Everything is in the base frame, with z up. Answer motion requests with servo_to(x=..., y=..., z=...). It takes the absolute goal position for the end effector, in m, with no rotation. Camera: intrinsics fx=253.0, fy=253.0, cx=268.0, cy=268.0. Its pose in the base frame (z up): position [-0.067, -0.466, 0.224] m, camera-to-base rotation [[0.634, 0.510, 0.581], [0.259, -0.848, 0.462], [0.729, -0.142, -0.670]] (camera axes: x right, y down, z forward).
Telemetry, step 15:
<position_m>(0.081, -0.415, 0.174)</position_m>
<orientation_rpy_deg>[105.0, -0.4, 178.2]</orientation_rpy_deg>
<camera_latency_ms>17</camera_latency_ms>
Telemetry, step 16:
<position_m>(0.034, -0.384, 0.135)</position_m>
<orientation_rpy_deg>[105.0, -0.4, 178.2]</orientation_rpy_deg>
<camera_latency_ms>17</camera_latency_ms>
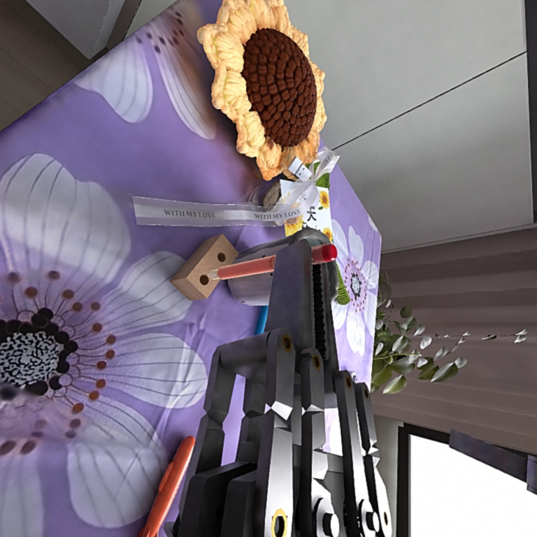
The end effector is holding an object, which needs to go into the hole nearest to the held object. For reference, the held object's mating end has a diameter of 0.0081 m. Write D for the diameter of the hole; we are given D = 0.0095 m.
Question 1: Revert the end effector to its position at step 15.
servo_to(x=0.081, y=-0.415, z=0.174)

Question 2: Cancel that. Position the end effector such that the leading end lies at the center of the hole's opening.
servo_to(x=0.034, y=-0.387, z=0.130)
